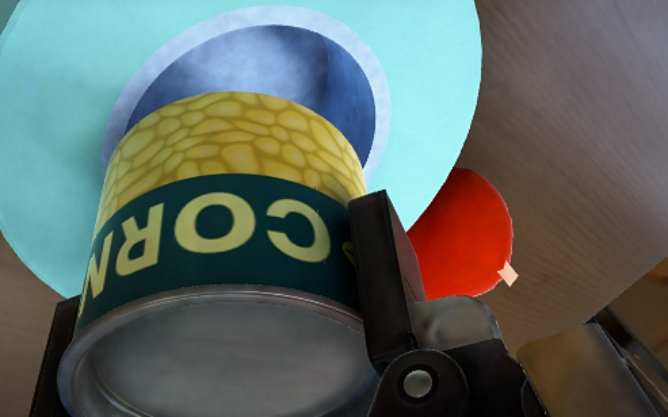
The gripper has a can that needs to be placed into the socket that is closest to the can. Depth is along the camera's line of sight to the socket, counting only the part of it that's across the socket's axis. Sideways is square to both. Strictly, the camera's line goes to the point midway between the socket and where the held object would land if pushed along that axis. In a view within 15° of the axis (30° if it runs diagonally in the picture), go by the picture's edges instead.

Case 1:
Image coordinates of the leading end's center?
(236,200)

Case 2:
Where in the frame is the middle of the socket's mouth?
(254,155)

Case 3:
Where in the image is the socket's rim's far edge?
(295,237)

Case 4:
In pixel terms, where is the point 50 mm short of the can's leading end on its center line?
(235,373)

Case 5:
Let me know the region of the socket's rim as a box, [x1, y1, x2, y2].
[120, 24, 375, 255]

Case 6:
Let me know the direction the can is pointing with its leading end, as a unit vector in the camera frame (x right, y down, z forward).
[-0.03, -0.75, 0.66]

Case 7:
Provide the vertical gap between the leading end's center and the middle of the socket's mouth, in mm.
9.7 mm

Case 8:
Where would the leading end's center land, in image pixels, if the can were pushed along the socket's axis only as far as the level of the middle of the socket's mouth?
(225,178)

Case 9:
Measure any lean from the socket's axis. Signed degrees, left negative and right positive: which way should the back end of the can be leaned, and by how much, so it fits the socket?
+17.6°

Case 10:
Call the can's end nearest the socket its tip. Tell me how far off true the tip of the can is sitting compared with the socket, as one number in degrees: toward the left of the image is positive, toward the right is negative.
-17.6°

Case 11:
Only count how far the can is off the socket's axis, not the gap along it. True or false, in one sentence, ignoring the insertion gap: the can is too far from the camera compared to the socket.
True, it is too far from the camera.

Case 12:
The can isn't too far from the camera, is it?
Yes, it is.
